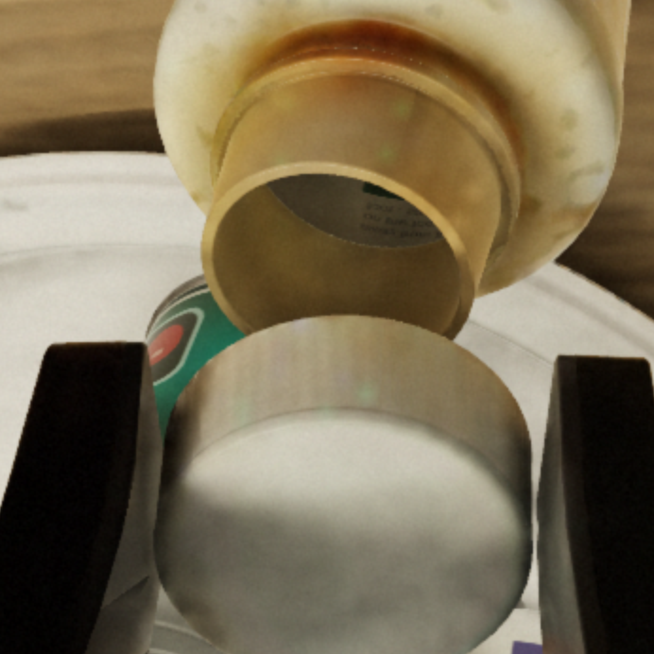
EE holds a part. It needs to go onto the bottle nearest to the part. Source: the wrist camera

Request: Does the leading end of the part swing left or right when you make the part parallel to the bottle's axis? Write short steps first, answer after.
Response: Leading end at [348, 456]
10 mm back along its center line: [344, 549]
If it were straight, that would be at [321, 558]
The difference has a component of 19.2 px right
At about 14.04 px/mm, that's 19.2 / 14.04 = 1.4 mm
Its tail end leans asin(1.4 / 10) = 8° that way, so its leading end points left
Answer: Right

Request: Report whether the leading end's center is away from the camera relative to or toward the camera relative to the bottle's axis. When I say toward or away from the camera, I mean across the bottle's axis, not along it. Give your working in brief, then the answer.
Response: Leading end at [348, 456], bottle at [335, 276]
Gap along the axis ≈ 12.2 mm
Pushed straight on, it lands at [377, 349]
Its miss has a component of 58.8 px away from the camera
Scale that way ≈ 9.06 px/mm
Offset = 58.8 / 9.06 = 6.5 mm
Answer: Away

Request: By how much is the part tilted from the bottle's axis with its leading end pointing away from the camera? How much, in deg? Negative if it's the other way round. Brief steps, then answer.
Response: Leading end at [348, 456]
10 mm back along its center line: [344, 549]
If it were straight, that would be at [321, 558]
The difference has a component of 12.3 px toward the camera
At about 8.95 px/mm, that's 12.3 / 8.95 = 1.4 mm
Its tail end leans asin(1.4 / 10) = 8° that way, so its leading end points away from the camera
Answer: 8

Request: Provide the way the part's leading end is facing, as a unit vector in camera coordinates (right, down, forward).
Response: [0.00, -0.54, 0.84]

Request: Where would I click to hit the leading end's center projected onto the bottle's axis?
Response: [302, 381]

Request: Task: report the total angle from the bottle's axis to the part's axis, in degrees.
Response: 11°
